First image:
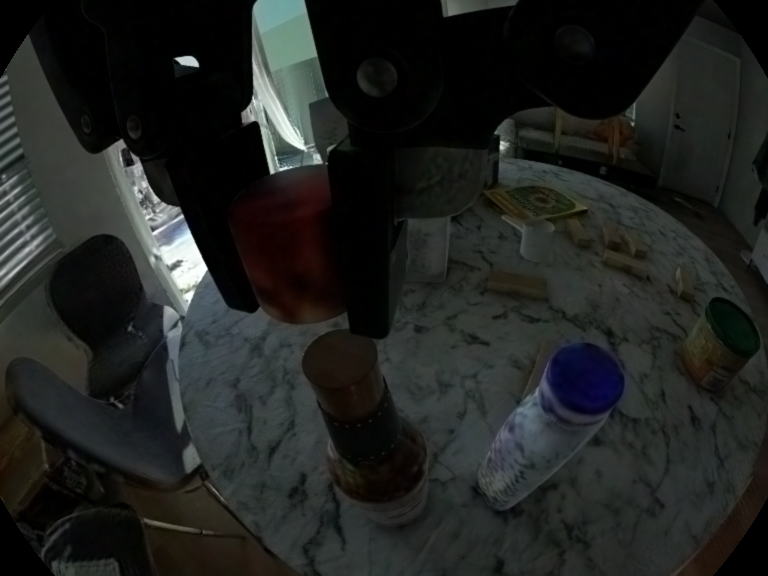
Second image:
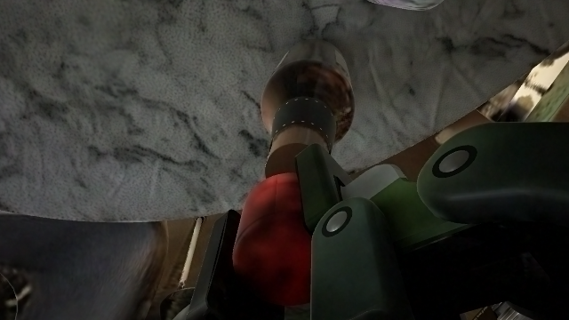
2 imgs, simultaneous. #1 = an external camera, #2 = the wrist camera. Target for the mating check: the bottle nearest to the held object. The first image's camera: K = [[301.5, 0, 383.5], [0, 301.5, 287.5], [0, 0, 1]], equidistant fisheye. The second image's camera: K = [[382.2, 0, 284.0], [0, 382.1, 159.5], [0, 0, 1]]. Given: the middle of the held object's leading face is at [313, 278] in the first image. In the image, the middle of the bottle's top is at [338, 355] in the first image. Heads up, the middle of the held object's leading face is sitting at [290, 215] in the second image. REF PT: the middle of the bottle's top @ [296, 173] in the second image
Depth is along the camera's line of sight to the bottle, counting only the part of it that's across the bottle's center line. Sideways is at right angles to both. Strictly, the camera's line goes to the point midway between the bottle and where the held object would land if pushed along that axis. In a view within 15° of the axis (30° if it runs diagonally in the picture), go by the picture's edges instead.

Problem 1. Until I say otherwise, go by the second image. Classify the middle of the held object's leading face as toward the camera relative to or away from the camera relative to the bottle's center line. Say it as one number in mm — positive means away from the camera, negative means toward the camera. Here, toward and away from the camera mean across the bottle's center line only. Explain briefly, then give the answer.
The second image: leading end at [290, 215], bottle at [296, 173]
The first image: leading end at [313, 278], bottle at [338, 355]
Let g be the gap along the axis, d the offset away from the second image's camera, and s the offset to the right in the second image
s ≈ 0.4 mm
In the second image it looks 11.4 mm out along the axis: 0.44 g + 0.9 d = 11.4
In the first image it looks 17.2 mm out along the axis: 0.66 g - 0.09 d - 0.74 s = 17.2
Solving: g = 26.5 mm, d = -0.3 mm
So: -0.3
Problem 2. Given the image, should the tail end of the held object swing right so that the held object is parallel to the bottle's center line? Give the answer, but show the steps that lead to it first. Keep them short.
Leading end at [290, 215]
20 mm back along its center line: [293, 265]
If it were straight, that would be at [282, 264]
The difference has a component of 10.6 px right
At about 4.57 px/mm, that's 10.6 / 4.57 = 2.3 mm
Its tail end leans asin(2.3 / 20) = 7° that way, so its leading end points left
So: No
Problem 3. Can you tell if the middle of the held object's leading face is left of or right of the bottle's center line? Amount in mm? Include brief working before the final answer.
Leading end at [290, 215], bottle at [296, 173]
Gap along the axis ≈ 26.4 mm
Pushed straight on, it lands at [297, 173]
Its miss has a component of 1.3 px right
Scale that way ≈ 3.03 px/mm
Offset = 1.3 / 3.03 = 0.4 mm
So: Right, 0.4 mm
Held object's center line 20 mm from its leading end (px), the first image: [292, 193]
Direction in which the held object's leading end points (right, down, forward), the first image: [0.05, 0.72, 0.69]
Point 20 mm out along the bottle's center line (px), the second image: [291, 203]
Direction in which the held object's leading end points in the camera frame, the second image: [-0.01, -0.41, 0.91]
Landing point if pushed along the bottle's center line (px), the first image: [339, 356]
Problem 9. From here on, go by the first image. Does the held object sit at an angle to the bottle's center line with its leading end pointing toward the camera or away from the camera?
Away
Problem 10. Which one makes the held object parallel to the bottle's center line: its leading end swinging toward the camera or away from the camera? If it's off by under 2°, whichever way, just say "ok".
Toward
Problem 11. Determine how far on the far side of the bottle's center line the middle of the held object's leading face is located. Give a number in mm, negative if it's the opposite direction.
-0.4
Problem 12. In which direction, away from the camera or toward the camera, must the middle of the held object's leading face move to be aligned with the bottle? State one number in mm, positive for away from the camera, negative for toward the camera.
0.4
